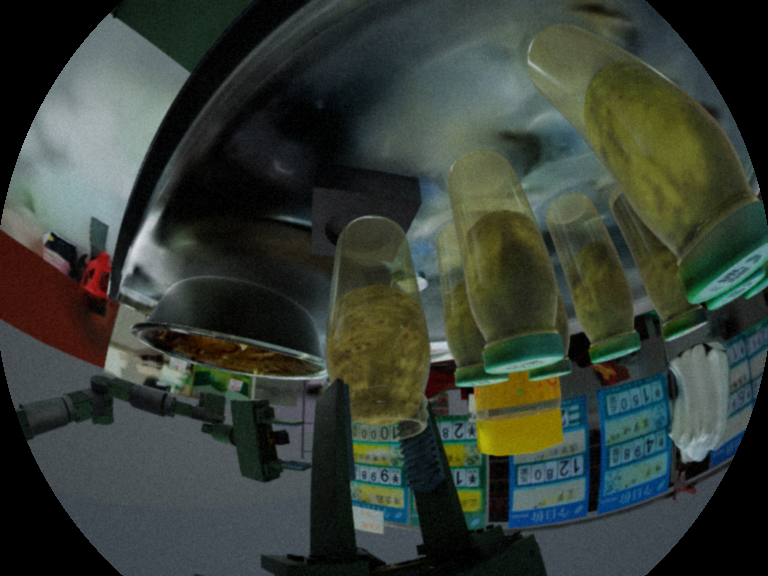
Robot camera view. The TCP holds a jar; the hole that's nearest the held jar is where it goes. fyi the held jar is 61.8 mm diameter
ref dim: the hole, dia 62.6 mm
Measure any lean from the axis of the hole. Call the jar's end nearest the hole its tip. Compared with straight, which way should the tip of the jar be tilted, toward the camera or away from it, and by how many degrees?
Toward the camera, 20°

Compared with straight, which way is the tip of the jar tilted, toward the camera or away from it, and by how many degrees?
Away from the camera, 20°

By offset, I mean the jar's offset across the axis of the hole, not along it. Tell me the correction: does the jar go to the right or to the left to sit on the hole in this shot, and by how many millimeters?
To the left, 12 millimeters
